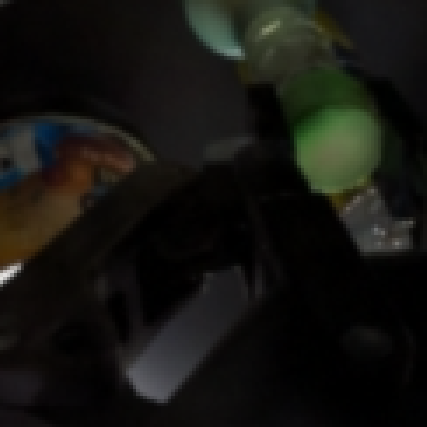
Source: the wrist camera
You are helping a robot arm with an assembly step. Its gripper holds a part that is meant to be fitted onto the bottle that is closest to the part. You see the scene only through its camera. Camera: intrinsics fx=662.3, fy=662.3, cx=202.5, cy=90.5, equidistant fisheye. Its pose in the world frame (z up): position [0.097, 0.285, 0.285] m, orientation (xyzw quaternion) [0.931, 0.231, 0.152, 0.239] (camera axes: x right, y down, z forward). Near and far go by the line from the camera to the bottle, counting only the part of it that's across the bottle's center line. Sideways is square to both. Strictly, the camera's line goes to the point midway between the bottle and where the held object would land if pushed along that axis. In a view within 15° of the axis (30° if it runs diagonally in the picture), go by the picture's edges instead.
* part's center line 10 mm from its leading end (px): [328, 132]
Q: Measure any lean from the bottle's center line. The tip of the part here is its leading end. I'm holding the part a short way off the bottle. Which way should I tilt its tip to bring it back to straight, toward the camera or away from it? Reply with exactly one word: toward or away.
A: toward
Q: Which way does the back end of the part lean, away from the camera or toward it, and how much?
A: Toward the camera, 9 degrees.
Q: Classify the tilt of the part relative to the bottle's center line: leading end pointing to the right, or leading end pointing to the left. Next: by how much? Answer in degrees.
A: 3° right
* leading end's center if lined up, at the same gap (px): [321, 112]
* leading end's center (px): [320, 113]
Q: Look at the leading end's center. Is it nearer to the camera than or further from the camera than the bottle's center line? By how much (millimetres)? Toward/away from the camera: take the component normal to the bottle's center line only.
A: 0.2 mm further
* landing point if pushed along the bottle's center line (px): [310, 96]
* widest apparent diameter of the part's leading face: 98 px
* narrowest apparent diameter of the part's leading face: 85 px
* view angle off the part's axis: 30°
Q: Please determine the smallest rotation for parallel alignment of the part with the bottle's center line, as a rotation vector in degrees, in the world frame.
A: [1, 10, 0]
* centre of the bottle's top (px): [311, 94]
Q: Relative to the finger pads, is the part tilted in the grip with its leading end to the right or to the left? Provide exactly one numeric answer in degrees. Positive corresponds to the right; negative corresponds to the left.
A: -1
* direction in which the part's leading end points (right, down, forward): [-0.04, -0.43, 0.90]
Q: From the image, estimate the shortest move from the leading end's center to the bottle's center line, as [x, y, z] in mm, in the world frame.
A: [0.1, 0.5, 0.0]
